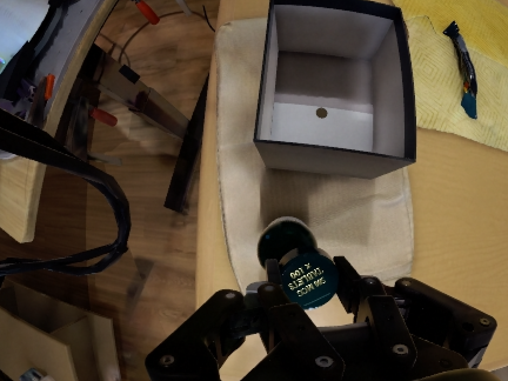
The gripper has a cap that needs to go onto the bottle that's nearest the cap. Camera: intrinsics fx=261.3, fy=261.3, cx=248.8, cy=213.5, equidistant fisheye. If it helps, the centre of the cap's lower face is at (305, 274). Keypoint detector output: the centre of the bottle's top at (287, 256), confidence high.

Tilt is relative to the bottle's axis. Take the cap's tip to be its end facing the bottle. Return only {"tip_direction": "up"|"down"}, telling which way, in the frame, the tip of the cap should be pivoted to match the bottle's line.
{"tip_direction": "down"}
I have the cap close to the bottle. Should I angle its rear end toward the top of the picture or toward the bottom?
Top
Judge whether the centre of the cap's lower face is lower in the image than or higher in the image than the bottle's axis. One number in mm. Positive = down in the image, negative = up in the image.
+8.7
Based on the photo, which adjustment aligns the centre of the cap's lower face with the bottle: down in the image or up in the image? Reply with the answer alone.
up
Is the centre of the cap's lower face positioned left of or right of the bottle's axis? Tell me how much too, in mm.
right, 12.1 mm
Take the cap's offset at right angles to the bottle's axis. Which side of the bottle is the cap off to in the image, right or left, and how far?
Right, 12.1 mm
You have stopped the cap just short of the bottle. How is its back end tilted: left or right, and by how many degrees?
Right, 5°
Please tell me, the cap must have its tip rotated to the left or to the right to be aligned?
To the right.
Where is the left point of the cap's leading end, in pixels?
(275, 274)
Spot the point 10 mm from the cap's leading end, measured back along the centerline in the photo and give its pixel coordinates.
(307, 281)
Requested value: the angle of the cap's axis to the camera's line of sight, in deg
28 degrees
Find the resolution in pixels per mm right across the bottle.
1.4
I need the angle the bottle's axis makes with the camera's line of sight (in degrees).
10 degrees
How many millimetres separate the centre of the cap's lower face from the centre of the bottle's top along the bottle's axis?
Hard to tell from nearly end-on: probably 2 to 22 mm. A look from the side would settle it.
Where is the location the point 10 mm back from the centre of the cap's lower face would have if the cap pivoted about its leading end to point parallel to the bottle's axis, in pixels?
(306, 278)
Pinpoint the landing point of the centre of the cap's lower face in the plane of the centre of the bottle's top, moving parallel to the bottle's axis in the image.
(304, 268)
